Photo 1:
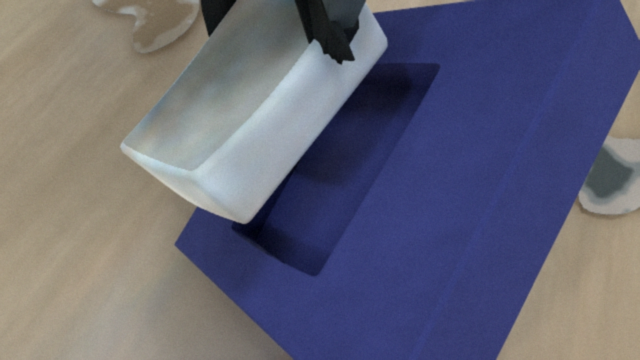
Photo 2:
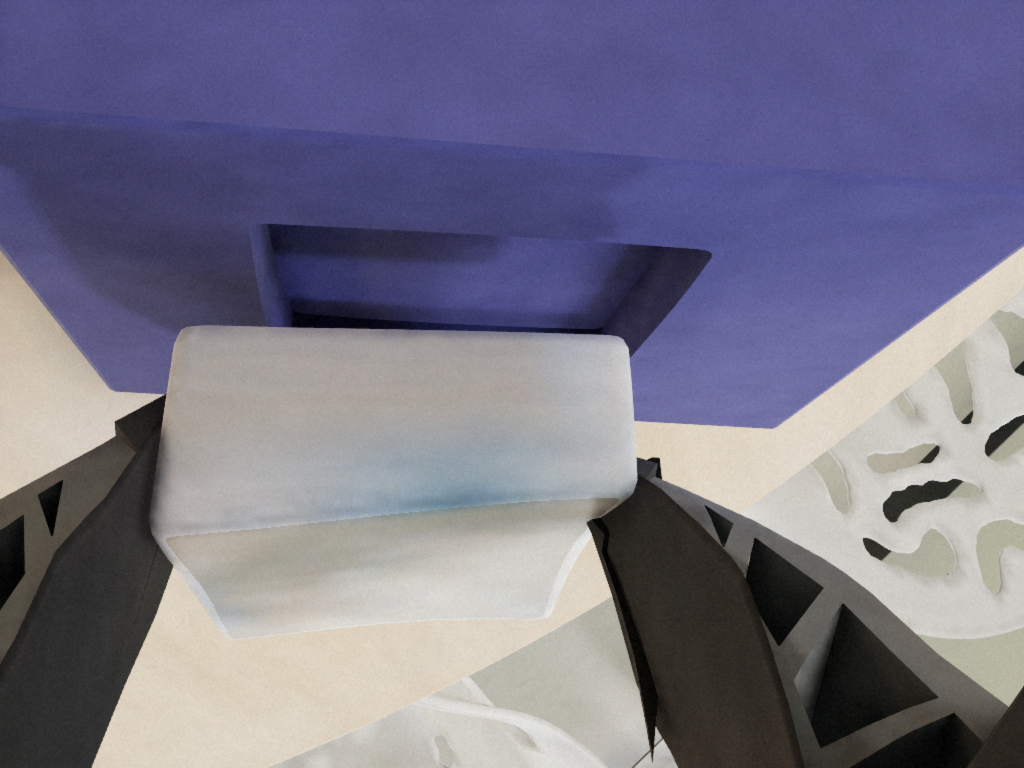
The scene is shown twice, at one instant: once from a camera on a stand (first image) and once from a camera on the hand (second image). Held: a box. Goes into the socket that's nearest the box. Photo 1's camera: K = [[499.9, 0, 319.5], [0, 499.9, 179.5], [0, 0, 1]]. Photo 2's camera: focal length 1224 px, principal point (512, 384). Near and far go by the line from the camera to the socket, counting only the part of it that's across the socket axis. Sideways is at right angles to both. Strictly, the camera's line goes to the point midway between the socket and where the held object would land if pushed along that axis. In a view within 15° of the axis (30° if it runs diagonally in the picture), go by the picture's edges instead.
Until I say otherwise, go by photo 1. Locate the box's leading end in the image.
(273, 124)
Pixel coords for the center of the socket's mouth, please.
(322, 155)
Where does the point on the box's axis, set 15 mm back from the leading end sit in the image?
(238, 88)
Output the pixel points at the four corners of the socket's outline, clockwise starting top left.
(326, 62), (443, 63), (316, 289), (227, 228)
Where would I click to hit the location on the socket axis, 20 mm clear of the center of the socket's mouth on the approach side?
(272, 118)
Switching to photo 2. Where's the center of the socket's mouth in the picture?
(461, 324)
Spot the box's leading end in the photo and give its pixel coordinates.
(401, 428)
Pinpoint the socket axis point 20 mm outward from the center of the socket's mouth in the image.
(455, 467)
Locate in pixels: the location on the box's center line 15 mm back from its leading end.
(397, 535)
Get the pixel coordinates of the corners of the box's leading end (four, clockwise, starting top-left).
(168, 312), (629, 329), (561, 507), (235, 499)
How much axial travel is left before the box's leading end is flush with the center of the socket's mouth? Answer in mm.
15.1 mm
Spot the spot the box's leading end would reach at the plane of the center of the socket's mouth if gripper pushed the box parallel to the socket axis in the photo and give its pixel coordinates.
(407, 320)
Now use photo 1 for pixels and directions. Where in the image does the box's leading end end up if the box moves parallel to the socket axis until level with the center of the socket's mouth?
(309, 151)
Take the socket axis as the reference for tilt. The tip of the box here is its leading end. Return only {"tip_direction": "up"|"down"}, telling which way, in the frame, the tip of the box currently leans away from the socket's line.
{"tip_direction": "down"}
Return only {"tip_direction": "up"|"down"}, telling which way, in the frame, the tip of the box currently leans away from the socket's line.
{"tip_direction": "down"}
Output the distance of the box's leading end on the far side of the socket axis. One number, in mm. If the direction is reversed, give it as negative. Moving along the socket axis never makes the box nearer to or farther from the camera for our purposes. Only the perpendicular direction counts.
7.4
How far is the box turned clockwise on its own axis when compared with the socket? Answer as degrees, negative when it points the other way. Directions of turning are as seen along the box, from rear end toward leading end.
-1
